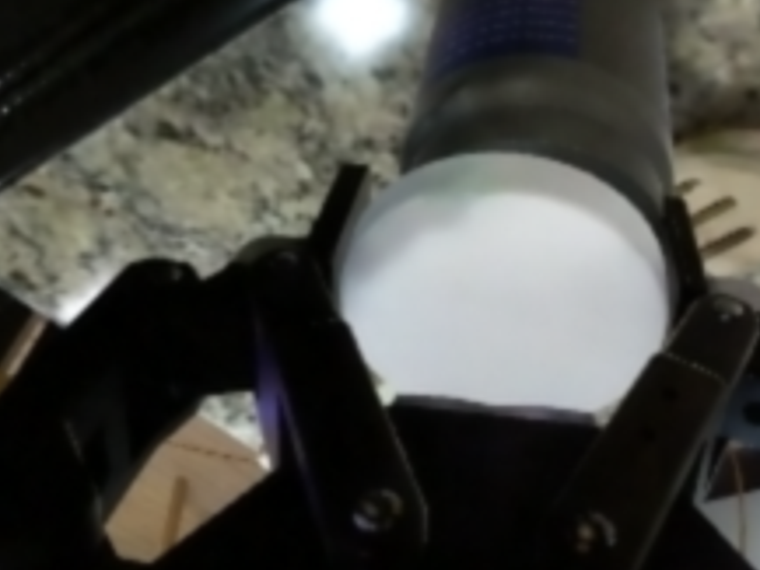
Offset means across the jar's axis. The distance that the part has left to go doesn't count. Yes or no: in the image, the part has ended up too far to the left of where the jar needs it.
Yes

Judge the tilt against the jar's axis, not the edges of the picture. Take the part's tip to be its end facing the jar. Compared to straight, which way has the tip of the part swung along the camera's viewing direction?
Away from the camera
